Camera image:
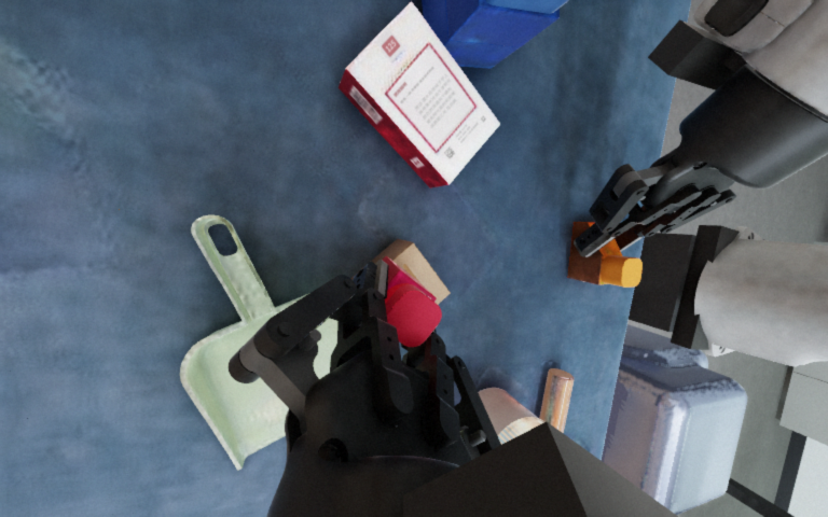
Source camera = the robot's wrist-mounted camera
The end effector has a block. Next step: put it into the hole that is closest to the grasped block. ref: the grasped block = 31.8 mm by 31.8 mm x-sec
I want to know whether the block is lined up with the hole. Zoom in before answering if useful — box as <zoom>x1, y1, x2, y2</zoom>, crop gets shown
<zoom>300, 170, 470, 340</zoom>
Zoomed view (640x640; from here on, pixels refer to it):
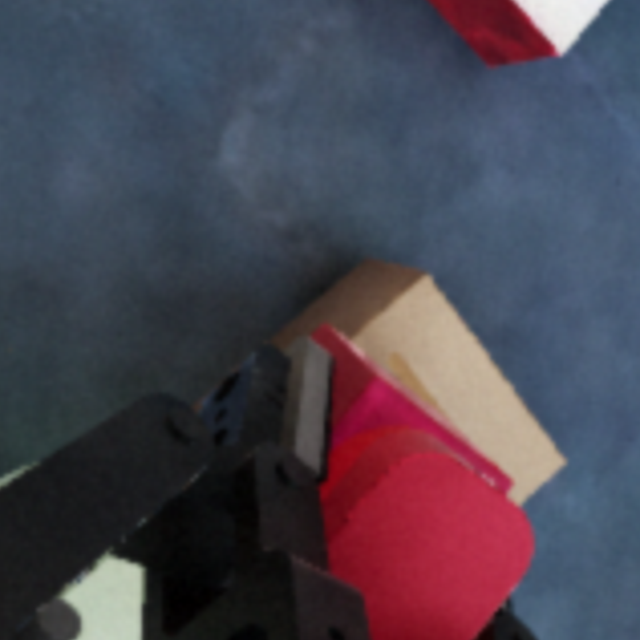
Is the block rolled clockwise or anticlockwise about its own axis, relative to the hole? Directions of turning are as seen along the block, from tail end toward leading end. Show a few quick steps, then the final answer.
Across its leading end, its midline runs from (281, 499) to (386, 370)
Matched to the hole, that would run from (268, 488) to (398, 382)
So it's rolled about 13° anticlockwise
Answer: anticlockwise
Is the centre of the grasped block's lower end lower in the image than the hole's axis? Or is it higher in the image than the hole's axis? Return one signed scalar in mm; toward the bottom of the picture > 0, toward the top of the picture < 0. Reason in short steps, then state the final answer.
Leading end at (333, 434), hole at (383, 463)
Gap along the axis ≈ 5.6 mm
Pushed straight in, it lands at (325, 428)
Its miss has a component of 40.2 px toward the top of the picture
Scale that way ≈ 4.93 px/mm
Offset = 40.2 / 4.93 = 8.2 mm
Answer: -8.2
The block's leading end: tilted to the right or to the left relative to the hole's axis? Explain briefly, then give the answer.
Leading end at (333, 434)
50 mm back along its center line: (409, 538)
If it were straight, that would be at (430, 507)
The difference has a component of 20.6 px to the left
At about 6.24 px/mm, that's 20.6 / 6.24 = 3.3 mm
Its tail end leans asin(3.3 / 50) = 4° that way, so its leading end points to the right
Answer: right
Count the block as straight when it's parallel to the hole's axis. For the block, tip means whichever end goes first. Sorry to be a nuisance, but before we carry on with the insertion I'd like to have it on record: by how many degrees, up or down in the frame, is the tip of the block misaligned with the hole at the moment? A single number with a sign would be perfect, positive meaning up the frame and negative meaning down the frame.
+5°
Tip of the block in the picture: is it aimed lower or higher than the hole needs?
higher
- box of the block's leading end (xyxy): [215, 321, 445, 542]
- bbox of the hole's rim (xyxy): [271, 350, 486, 574]
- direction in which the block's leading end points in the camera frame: [-0.30, -0.23, 0.93]
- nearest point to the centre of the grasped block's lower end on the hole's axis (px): (392, 470)
